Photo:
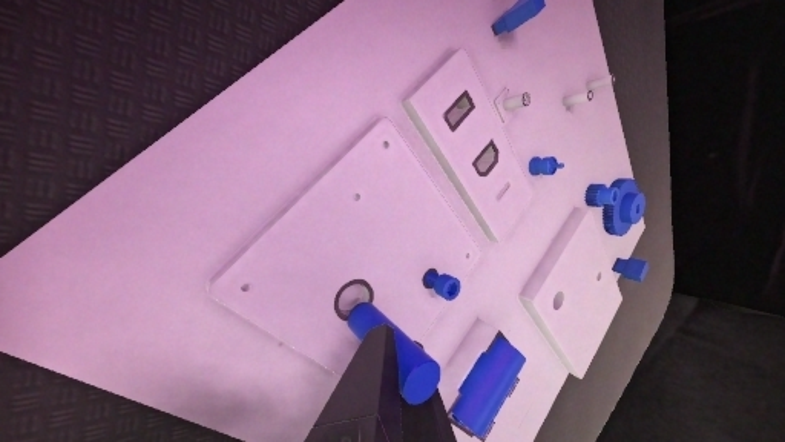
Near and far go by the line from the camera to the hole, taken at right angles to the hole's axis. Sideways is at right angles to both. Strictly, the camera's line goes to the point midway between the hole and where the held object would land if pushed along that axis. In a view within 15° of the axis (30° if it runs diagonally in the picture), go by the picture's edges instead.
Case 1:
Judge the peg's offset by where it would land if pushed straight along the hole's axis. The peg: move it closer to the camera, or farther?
Closer
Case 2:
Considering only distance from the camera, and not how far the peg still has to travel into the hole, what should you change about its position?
Move it closer to the camera
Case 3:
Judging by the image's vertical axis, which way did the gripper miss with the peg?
Down
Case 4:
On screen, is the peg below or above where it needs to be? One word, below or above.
below
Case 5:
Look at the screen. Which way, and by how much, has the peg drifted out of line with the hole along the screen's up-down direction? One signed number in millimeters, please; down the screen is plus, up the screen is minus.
+3 mm
